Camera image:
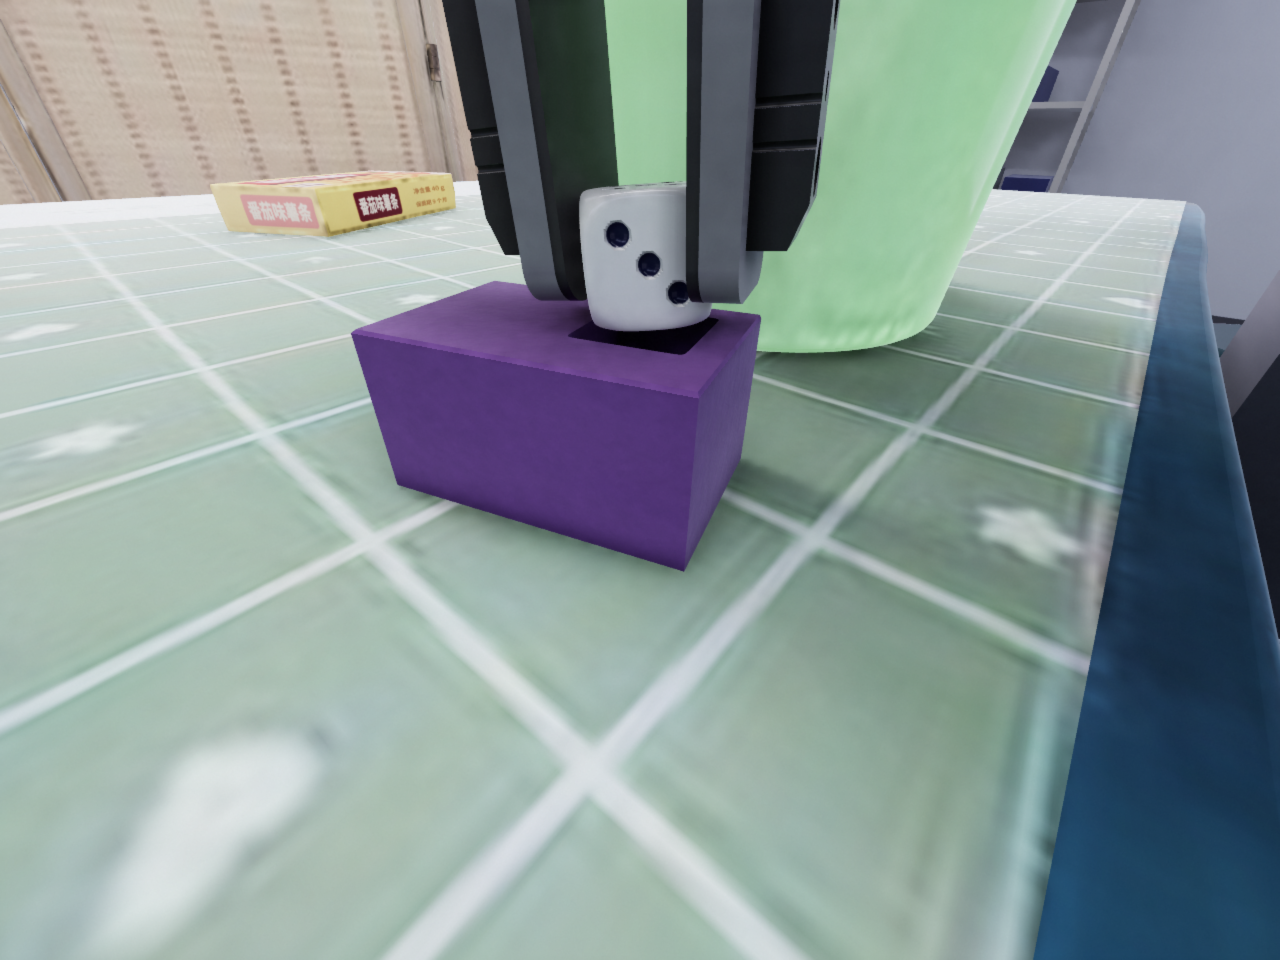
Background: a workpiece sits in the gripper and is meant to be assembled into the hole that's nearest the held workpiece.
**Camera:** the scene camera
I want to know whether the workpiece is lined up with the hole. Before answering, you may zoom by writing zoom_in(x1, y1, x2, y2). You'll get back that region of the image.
zoom_in(450, 90, 770, 410)
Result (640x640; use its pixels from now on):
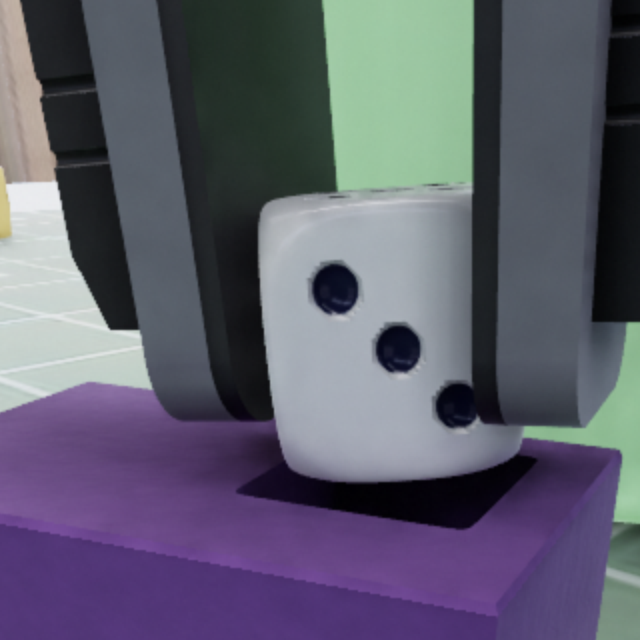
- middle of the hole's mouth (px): (393, 474)
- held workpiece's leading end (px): (402, 452)
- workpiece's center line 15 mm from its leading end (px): (390, 232)
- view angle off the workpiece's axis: 76°
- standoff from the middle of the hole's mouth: 1.2 mm
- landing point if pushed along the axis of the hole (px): (401, 468)

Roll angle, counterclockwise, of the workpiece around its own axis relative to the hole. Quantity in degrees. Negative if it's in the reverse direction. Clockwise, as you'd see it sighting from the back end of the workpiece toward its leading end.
24

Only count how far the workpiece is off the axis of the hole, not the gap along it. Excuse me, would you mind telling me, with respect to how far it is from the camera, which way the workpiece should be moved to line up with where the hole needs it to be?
Nearer the camera

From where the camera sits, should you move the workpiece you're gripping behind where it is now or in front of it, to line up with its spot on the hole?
In front

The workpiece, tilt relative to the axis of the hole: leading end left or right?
right

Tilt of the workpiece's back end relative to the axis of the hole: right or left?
left

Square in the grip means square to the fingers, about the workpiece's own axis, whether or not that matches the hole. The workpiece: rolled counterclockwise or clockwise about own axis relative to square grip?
counterclockwise

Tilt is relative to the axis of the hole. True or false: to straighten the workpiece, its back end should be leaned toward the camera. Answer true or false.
true

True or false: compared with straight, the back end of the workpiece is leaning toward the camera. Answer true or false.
false

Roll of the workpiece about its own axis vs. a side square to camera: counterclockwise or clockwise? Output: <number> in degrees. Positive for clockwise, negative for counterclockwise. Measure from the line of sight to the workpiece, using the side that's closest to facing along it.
-1
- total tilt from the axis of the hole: 5°
